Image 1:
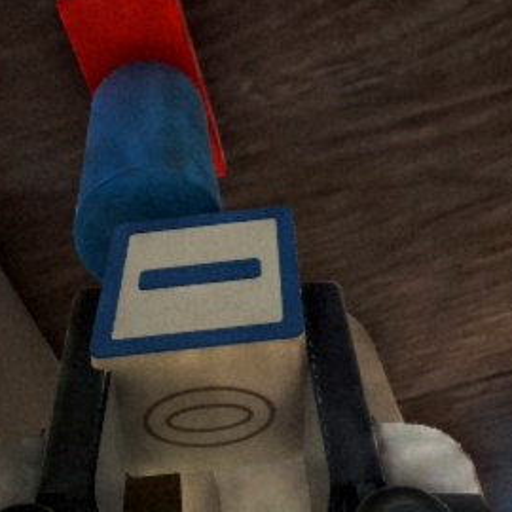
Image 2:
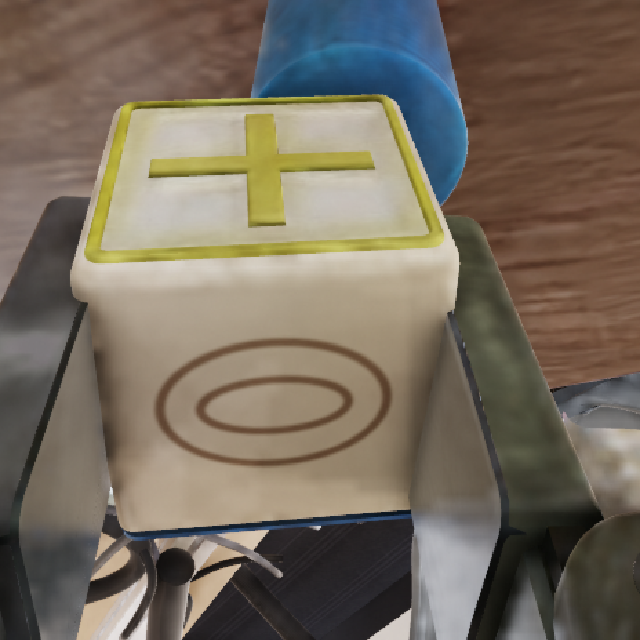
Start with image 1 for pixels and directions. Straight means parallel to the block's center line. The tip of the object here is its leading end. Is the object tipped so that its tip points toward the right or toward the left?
Its tip points toward the right.
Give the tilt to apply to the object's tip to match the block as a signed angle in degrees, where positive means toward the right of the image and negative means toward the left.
-4°
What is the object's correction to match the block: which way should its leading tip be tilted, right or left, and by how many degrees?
Left, 4 degrees
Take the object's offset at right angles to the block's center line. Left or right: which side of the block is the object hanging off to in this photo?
right
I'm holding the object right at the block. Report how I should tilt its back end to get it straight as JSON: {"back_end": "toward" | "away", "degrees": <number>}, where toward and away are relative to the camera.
{"back_end": "toward", "degrees": 7}
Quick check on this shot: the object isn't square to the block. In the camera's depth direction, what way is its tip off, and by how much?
Toward the camera, 7°
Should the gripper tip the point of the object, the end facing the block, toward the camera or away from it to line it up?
Away from it
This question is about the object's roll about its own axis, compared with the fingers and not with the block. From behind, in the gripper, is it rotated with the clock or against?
against
